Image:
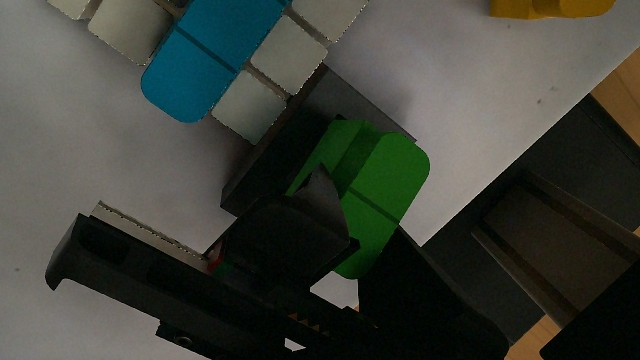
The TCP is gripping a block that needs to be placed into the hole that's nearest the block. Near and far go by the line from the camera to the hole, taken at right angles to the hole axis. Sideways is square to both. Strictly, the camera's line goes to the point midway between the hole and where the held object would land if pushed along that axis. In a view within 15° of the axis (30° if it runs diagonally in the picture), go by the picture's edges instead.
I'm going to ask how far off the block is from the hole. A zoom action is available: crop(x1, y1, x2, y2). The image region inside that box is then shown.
crop(210, 70, 460, 320)
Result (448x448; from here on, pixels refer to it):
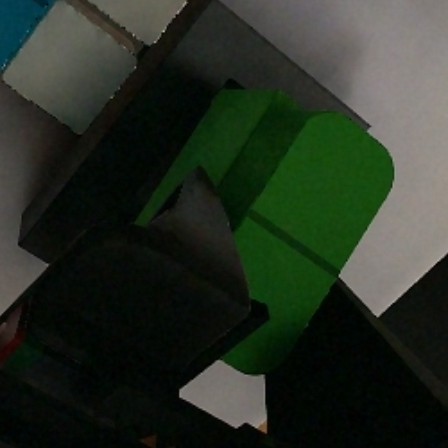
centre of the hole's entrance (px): (202, 194)
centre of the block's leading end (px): (203, 206)
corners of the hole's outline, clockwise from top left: (230, 76), (313, 142), (178, 300), (93, 246)
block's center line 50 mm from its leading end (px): (278, 237)
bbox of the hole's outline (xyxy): [93, 76, 313, 300]
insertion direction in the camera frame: [-0.15, -0.38, 0.91]
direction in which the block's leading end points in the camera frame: [-0.34, -0.13, 0.93]
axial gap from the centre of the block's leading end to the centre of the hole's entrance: 12.3 mm
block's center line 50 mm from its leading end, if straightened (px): (237, 291)
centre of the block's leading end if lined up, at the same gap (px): (209, 210)
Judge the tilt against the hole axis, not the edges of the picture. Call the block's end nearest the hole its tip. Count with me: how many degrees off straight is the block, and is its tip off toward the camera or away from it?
9 degrees, away from the camera.
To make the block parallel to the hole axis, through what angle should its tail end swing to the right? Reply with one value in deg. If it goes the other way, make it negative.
-16
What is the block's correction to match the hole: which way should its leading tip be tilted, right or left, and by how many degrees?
Right, 16 degrees
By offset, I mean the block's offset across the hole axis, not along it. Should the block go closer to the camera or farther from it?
Farther
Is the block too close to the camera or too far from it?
Too close
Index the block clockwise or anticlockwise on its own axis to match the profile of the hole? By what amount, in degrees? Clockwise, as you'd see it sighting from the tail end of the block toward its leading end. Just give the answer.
clockwise, 1°
